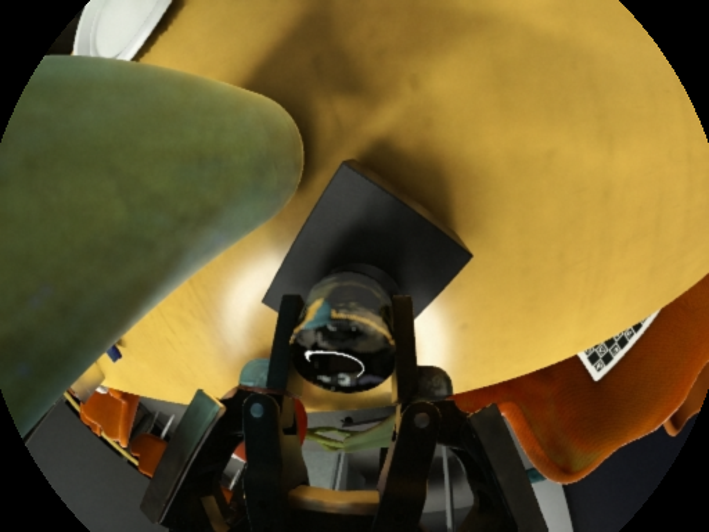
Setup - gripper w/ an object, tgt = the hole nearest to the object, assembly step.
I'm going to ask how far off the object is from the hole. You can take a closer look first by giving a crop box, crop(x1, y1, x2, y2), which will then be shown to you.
crop(280, 240, 440, 400)
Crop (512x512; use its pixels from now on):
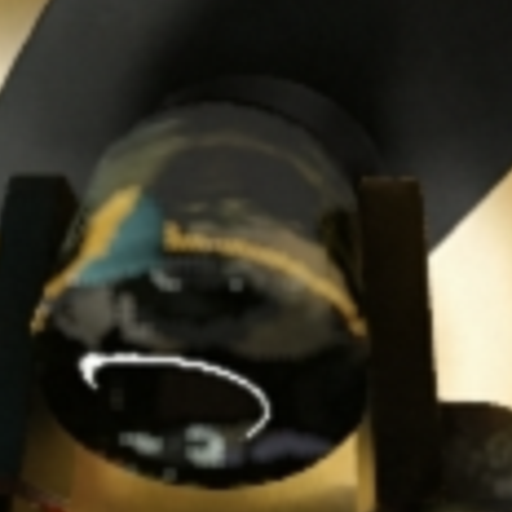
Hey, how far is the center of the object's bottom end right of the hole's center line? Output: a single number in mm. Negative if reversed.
-3.7
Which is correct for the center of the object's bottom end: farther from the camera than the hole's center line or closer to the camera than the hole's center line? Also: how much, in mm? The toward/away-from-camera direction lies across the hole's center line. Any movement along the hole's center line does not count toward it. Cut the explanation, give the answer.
Farther, 0.6 mm
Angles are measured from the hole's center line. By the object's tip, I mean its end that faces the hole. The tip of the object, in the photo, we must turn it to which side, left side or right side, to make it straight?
right
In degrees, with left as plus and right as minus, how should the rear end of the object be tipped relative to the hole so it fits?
+4°
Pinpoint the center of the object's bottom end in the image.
(222, 214)
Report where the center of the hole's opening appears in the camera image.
(253, 197)
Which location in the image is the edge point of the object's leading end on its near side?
(245, 99)
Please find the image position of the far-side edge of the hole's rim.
(230, 297)
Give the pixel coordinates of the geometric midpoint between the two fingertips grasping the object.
(218, 207)
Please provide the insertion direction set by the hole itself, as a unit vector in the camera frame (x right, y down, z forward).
[0.12, -0.43, 0.90]
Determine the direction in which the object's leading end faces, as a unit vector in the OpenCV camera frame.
[0.05, -0.44, 0.90]
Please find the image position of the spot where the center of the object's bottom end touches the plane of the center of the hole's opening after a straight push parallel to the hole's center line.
(226, 195)
